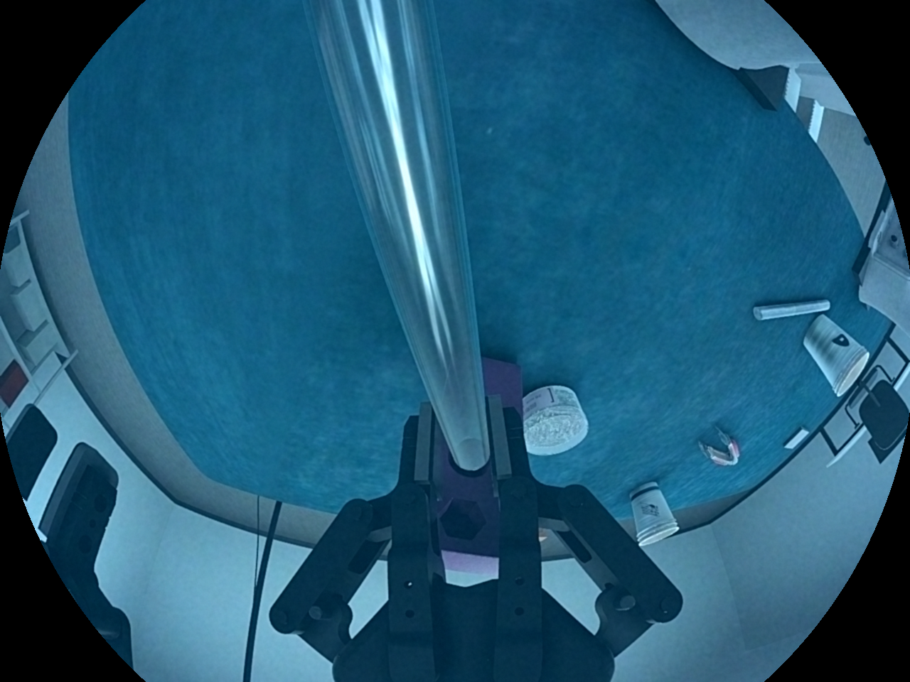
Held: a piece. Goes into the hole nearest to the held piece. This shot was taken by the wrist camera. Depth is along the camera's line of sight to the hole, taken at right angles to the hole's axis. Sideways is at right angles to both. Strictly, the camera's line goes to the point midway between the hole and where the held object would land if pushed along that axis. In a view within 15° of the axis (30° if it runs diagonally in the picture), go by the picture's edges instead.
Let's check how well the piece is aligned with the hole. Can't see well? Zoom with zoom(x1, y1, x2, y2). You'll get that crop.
zoom(410, 350, 570, 510)
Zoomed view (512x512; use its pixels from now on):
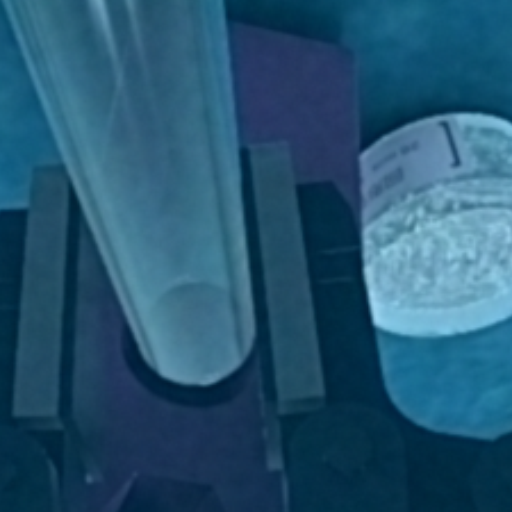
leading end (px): (196, 330)
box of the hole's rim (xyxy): [120, 286, 259, 407]
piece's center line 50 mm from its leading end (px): (164, 201)
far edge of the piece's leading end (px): (214, 278)
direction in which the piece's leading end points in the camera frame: [0.12, 0.63, 0.76]
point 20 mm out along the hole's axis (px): (218, 282)
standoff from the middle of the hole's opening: 5.6 mm
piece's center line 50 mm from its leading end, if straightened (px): (279, 137)
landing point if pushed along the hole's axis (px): (188, 346)
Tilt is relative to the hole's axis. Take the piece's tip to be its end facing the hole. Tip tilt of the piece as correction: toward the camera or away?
As correction, the tip should be tilted 19° toward the camera.
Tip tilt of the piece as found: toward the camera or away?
As found, the tip is tilted 19° away from the camera.
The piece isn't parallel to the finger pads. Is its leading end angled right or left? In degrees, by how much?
0°
